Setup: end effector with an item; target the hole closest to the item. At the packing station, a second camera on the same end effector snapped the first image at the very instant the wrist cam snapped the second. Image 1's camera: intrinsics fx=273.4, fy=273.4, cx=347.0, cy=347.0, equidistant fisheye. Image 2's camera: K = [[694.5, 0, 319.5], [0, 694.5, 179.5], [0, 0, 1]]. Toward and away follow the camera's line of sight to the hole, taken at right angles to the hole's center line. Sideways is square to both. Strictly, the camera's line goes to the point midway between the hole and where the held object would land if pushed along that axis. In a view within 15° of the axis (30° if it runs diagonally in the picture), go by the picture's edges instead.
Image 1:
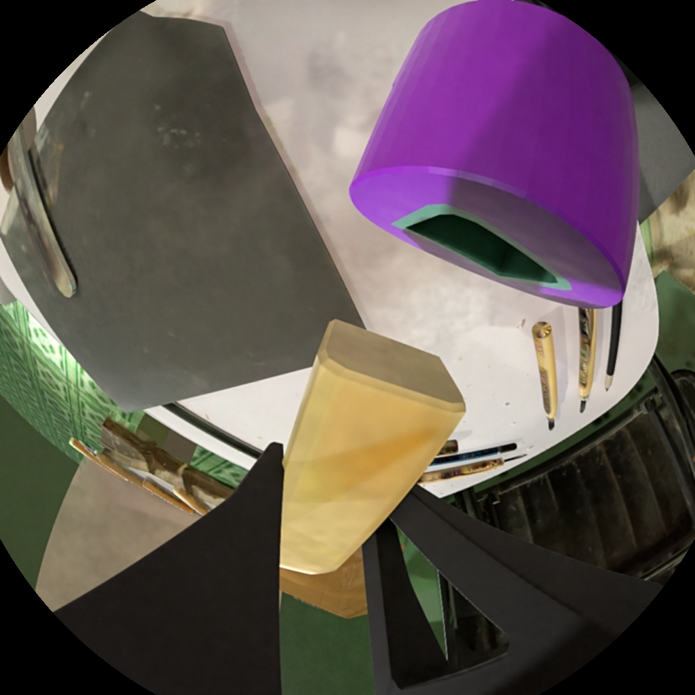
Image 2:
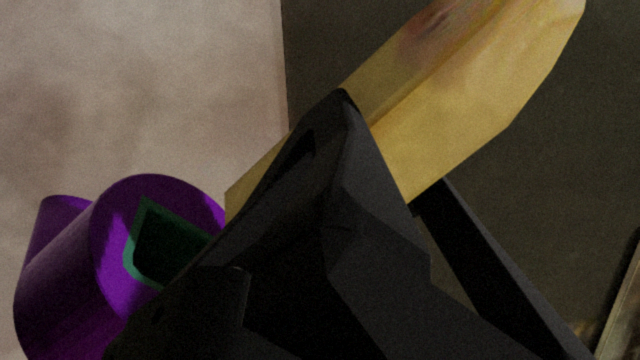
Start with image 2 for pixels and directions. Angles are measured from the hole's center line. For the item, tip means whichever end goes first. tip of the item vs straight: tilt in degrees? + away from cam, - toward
-6.1°
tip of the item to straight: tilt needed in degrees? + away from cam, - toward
+6.1°
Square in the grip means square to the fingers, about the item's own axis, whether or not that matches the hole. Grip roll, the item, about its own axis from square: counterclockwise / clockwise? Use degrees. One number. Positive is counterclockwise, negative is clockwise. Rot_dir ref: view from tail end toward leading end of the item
8.8
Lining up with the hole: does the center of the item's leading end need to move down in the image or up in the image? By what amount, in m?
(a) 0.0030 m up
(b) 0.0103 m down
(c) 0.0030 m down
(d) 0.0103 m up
d
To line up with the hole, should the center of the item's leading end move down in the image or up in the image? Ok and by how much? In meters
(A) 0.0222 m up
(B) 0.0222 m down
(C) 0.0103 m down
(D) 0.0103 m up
D
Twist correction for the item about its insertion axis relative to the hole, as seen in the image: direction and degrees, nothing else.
clockwise 6.9°
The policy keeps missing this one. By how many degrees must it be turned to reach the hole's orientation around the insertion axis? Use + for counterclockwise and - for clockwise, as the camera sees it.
-6.9°
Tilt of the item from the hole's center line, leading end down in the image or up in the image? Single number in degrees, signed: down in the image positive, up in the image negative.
4.6
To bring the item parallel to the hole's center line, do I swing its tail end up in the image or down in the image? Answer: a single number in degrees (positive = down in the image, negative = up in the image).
4.6
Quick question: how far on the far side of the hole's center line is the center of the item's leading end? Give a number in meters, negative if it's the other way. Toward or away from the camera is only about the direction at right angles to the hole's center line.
0.0037
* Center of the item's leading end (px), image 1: [395, 359]
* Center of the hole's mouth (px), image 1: [483, 251]
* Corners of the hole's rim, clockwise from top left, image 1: [404, 227], [453, 209], [566, 286], [499, 275]
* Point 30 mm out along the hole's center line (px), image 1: [429, 388]
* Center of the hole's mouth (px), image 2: [179, 257]
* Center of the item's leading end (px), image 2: [262, 243]
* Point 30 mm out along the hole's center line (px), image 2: [242, 210]
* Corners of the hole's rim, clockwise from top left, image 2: [148, 204], [224, 248], [211, 311], [128, 267]
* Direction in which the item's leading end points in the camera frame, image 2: [-0.67, 0.58, 0.47]
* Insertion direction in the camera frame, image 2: [-0.68, 0.48, 0.56]
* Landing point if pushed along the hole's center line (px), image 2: [207, 280]
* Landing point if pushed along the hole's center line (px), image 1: [445, 226]
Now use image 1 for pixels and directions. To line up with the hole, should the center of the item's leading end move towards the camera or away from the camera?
Away
